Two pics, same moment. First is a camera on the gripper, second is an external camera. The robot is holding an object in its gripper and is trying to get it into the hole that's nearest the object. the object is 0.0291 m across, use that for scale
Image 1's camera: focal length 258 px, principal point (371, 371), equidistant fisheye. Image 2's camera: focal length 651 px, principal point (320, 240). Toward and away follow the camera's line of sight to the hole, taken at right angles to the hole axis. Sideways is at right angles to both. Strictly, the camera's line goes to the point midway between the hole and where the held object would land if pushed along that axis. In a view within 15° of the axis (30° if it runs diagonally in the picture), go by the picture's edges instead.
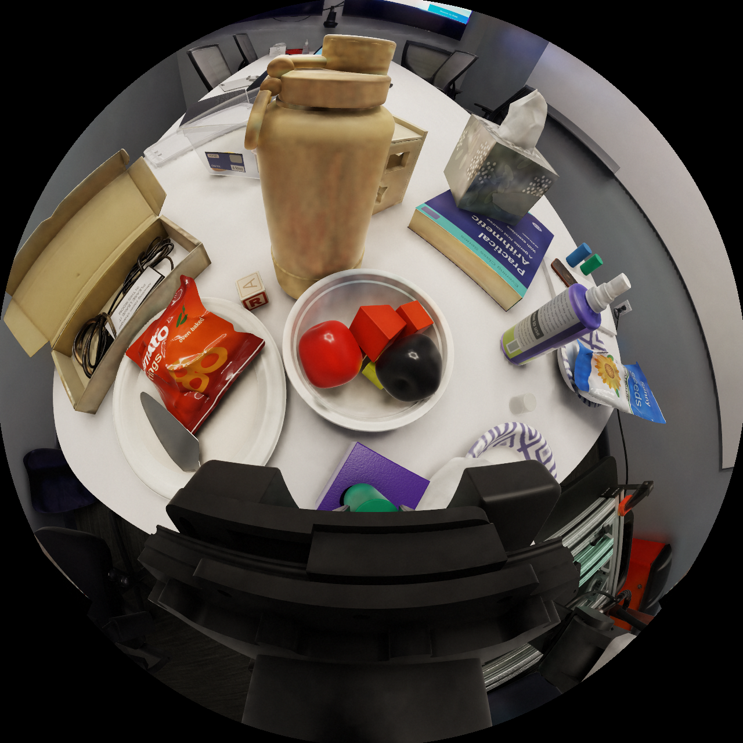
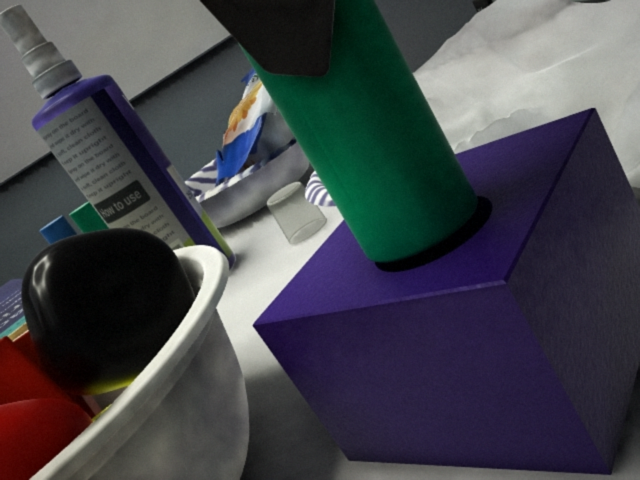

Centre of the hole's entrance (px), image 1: (357, 502)
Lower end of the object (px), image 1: (361, 500)
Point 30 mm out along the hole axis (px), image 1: (363, 511)
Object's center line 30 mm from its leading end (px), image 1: (368, 509)
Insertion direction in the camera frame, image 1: [-0.17, 0.27, 0.95]
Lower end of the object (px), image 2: (421, 227)
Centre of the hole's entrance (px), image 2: (431, 232)
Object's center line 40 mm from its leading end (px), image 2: (336, 76)
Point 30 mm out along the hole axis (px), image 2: (367, 120)
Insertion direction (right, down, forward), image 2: [0.51, 0.80, 0.30]
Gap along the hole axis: 1 mm
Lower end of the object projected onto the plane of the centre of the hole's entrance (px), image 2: (423, 231)
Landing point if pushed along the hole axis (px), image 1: (361, 499)

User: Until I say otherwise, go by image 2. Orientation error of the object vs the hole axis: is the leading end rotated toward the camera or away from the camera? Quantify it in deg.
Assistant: Toward, 1°

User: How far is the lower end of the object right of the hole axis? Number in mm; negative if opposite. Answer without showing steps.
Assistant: -1

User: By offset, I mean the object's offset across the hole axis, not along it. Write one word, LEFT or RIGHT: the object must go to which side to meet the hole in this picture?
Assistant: RIGHT

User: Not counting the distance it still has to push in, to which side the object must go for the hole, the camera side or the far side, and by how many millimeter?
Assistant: To the camera side, 3 mm.

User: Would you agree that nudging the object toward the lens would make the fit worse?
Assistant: No

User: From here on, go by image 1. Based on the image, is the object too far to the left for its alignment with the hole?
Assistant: No

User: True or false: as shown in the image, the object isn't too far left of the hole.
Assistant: True
